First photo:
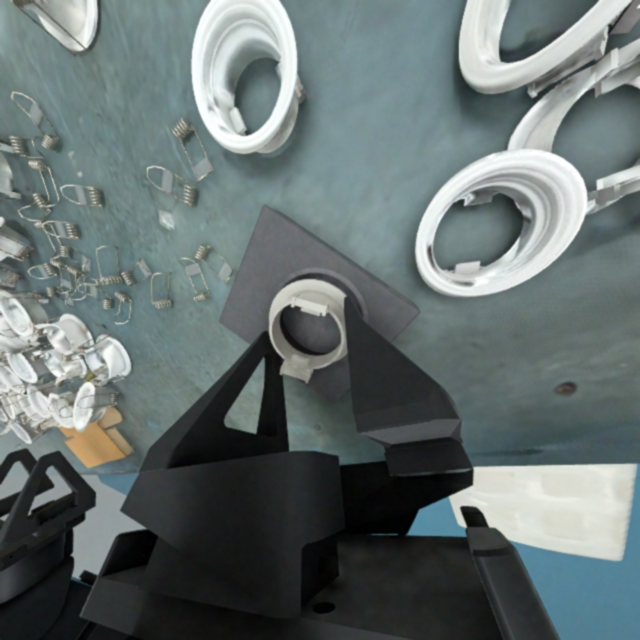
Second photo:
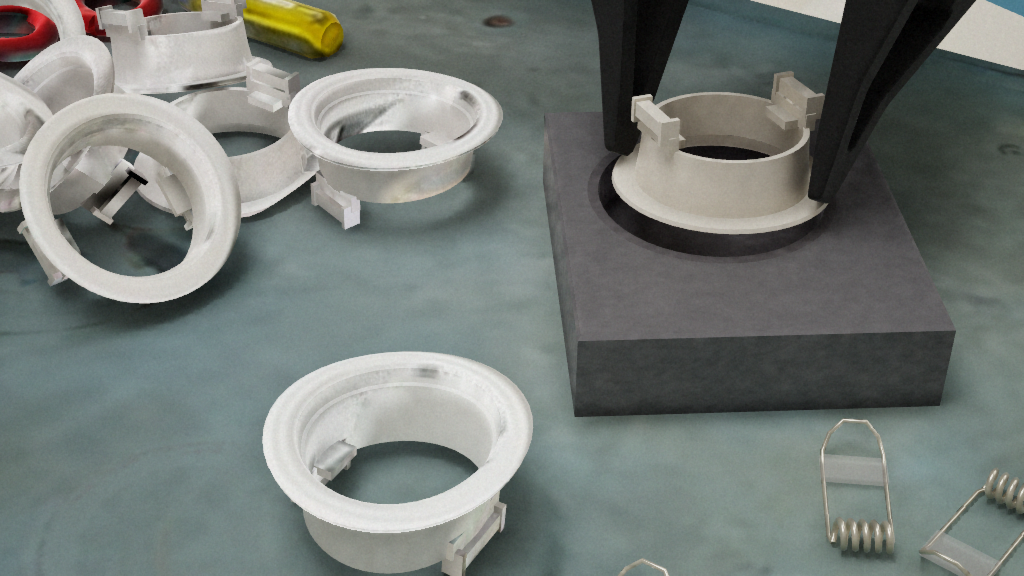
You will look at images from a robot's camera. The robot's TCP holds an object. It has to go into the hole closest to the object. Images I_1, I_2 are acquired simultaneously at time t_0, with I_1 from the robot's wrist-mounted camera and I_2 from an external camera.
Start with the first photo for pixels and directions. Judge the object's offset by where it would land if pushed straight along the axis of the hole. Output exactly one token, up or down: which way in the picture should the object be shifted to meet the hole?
up
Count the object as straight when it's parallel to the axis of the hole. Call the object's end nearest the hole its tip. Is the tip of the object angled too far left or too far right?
Too far left
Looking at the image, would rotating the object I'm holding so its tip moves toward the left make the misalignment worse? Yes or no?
Yes
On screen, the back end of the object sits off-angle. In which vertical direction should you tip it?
Up
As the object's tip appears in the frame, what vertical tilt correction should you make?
Tip tilted down
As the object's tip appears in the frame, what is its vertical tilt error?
Tip tilted up
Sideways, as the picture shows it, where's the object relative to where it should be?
Too far left
